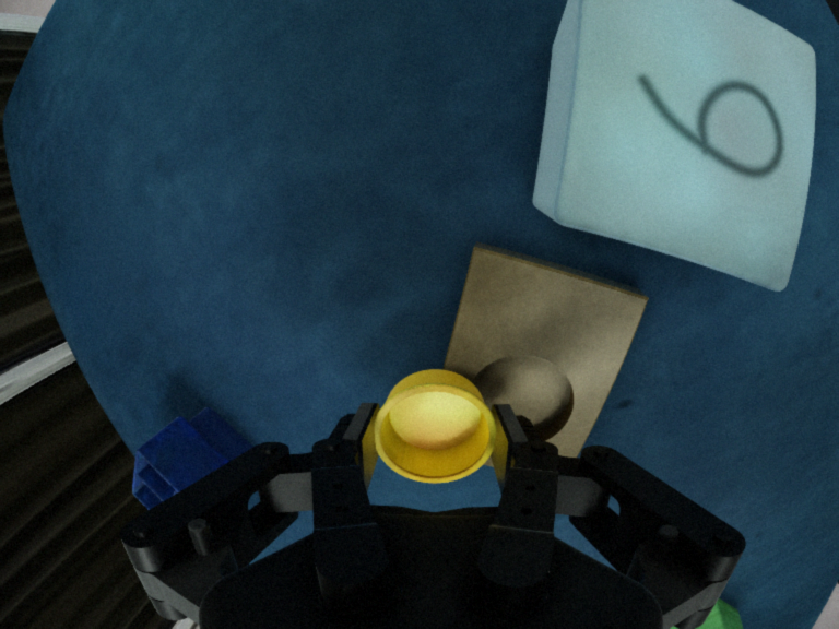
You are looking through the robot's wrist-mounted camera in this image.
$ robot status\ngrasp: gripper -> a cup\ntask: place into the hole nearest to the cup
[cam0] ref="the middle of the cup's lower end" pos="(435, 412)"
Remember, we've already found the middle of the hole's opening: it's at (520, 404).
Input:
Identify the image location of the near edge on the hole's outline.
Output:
(530, 355)
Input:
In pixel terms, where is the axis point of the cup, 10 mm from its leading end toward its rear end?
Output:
(434, 425)
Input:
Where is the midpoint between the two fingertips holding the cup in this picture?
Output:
(435, 430)
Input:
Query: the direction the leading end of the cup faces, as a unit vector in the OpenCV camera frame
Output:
[0.04, -0.32, 0.95]
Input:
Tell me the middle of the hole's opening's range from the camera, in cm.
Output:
16.8 cm
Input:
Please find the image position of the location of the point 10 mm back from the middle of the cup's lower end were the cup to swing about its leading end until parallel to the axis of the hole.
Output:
(430, 425)
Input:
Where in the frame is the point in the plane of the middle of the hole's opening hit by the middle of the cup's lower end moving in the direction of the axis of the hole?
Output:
(438, 401)
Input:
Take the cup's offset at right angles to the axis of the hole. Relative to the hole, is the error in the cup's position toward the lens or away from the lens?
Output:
Away from the lens
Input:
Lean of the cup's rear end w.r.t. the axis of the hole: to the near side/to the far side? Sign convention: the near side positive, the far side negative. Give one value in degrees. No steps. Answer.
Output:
1
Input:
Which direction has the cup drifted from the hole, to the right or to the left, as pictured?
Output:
It has drifted to the left.
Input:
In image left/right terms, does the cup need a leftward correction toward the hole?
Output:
No
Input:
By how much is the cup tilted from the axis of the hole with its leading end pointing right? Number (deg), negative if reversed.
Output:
-10
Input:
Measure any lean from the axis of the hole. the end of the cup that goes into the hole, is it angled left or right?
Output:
left
